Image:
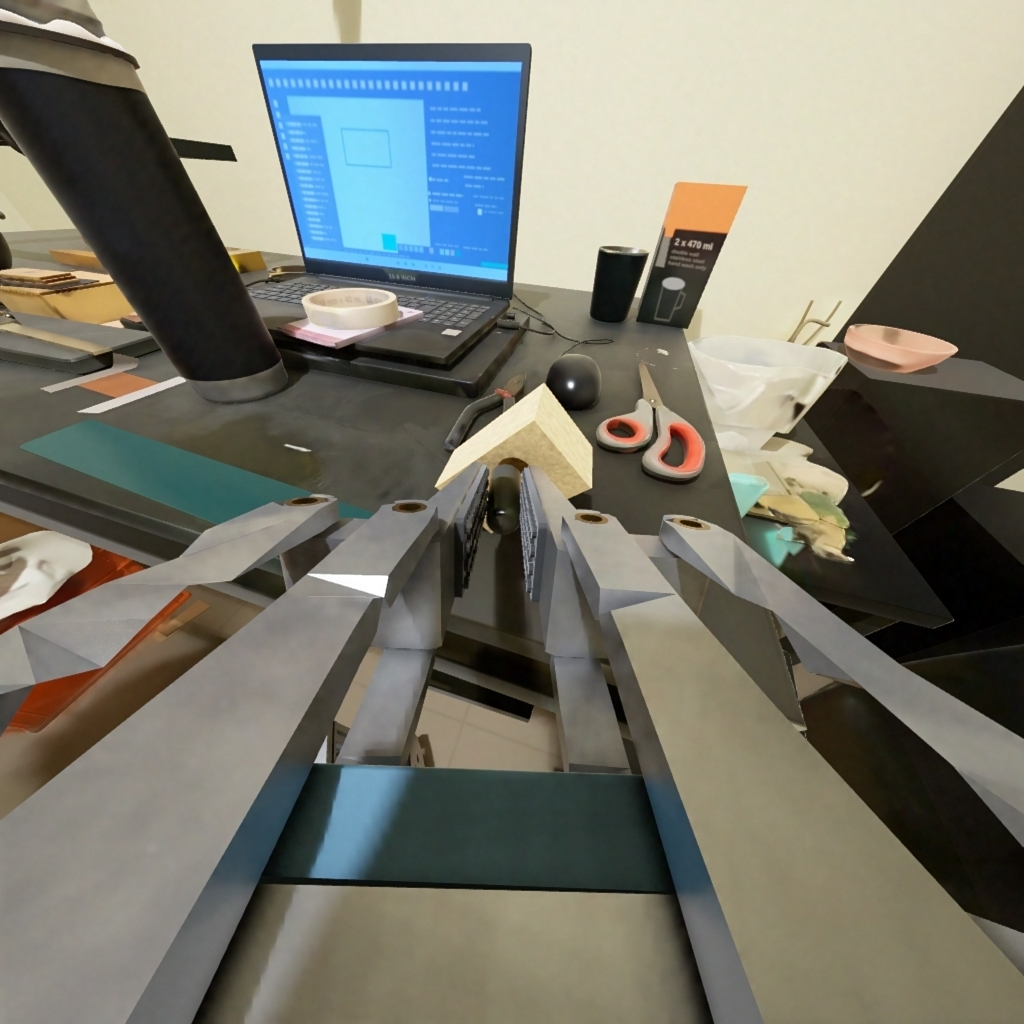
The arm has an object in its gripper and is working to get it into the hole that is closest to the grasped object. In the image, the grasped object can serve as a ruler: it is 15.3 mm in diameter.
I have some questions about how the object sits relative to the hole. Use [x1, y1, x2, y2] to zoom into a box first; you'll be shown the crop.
[470, 440, 580, 550]
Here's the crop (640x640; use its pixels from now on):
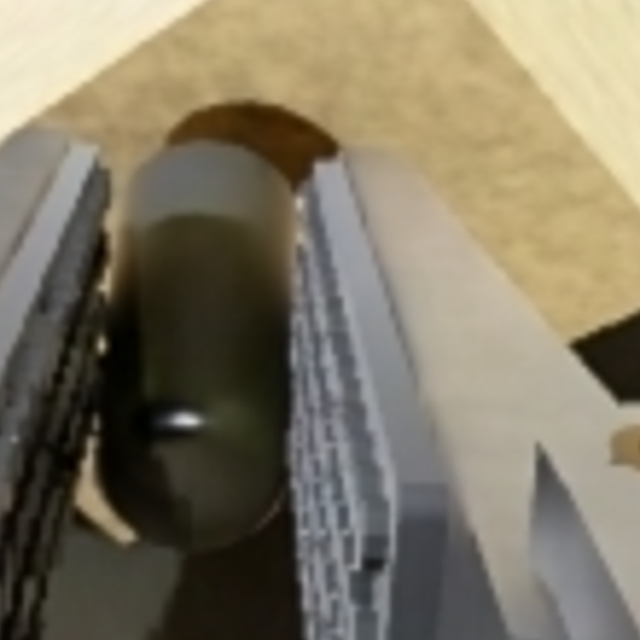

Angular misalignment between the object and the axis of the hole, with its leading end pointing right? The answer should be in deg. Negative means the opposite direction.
-8

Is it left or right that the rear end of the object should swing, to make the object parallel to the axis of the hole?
left

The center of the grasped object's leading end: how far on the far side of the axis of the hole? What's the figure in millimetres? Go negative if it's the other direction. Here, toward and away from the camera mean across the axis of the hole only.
0.0

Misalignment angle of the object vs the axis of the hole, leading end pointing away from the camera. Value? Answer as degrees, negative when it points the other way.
6

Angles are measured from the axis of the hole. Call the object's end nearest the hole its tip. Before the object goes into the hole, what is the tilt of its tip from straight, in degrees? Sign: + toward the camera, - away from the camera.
-6°

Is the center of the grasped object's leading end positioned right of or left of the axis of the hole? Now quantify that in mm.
3.2 mm left

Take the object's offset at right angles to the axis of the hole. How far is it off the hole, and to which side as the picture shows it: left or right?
3.2 mm to the left
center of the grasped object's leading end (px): (207, 218)
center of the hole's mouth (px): (256, 187)
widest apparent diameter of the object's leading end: 183 px
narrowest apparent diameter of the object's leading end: 149 px
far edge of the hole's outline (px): (233, 261)
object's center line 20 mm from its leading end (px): (197, 373)
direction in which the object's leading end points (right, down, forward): [0.03, -0.67, 0.74]
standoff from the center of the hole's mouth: 5.8 mm
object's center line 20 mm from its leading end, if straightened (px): (156, 384)
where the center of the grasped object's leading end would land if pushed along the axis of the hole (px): (221, 176)
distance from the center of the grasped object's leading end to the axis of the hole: 3.2 mm
